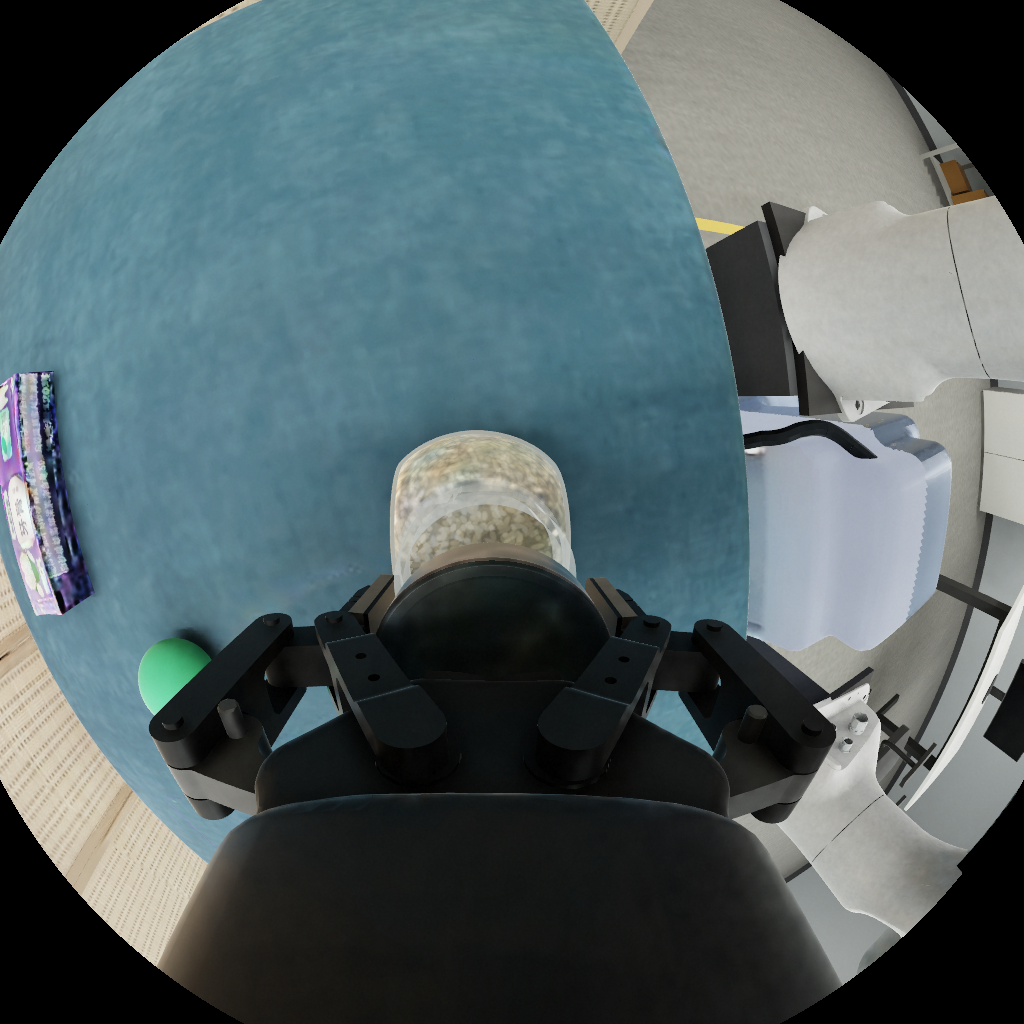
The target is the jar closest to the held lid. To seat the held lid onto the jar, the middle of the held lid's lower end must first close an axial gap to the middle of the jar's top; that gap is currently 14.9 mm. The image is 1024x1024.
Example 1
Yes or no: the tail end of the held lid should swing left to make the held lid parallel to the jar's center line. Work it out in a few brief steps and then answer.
Leading end at (492, 646)
10 mm back along its center line: (492, 661)
If it were straight, that would be at (496, 664)
The difference has a component of 2.5 px left
At about 3.53 px/mm, that's 2.5 / 3.53 = 0.7 mm
Its tail end leans asin(0.7 / 10) = 4° that way, so its leading end points right
Answer: No

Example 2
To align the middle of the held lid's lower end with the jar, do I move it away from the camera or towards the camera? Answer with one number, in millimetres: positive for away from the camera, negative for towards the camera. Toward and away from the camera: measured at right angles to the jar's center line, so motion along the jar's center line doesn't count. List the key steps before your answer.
Leading end at (492, 646), jar at (486, 586)
Gap along the axis ≈ 14.9 mm
Pushed straight on, it lands at (488, 622)
Its miss has a component of 36.4 px away from the camera
Scale that way ≈ 2.66 px/mm
Offset = 36.4 / 2.66 = 13.7 mm
Answer: -13.7

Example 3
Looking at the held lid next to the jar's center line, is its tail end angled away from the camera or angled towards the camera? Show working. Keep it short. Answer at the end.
Leading end at (492, 646)
10 mm back along its center line: (492, 661)
If it were straight, that would be at (496, 664)
The difference has a component of 3.5 px towards the camera
At about 2.82 px/mm, that's 3.5 / 2.82 = 1.2 mm
Its tail end leans asin(1.2 / 10) = 7° that way, so its leading end points away from the camera
Answer: Towards
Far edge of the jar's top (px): (501, 661)
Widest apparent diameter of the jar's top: 184 px
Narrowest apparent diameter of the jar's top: 167 px
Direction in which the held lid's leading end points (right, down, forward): [-0.05, -0.12, 0.99]
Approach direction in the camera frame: [-0.14, -0.23, 0.96]
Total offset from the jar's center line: 13.8 mm
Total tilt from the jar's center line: 8°
